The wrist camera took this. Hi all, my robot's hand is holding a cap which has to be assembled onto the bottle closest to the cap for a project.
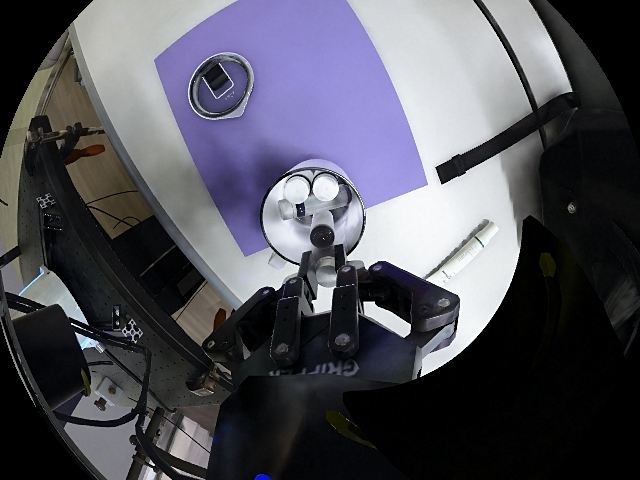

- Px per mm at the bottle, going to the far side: 1.0
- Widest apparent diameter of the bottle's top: 18 px
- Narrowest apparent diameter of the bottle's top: 16 px
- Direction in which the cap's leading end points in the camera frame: [0.03, -0.42, 0.91]
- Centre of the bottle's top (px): (322, 241)
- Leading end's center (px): (328, 267)
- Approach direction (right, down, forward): [0.02, -0.40, 0.91]

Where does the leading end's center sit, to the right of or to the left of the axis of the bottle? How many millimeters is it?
Right, 5.6 mm

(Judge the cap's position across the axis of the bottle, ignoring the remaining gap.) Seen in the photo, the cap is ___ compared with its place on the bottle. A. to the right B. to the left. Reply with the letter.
A
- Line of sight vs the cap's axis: 31.5°
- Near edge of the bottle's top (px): (322, 233)
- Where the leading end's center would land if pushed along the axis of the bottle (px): (328, 251)

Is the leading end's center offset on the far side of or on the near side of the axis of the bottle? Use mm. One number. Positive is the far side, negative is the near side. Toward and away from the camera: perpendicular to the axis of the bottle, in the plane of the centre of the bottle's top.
10.3

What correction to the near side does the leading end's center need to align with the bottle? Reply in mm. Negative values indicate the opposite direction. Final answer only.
10.3
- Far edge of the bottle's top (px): (322, 249)
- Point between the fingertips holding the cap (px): (325, 258)
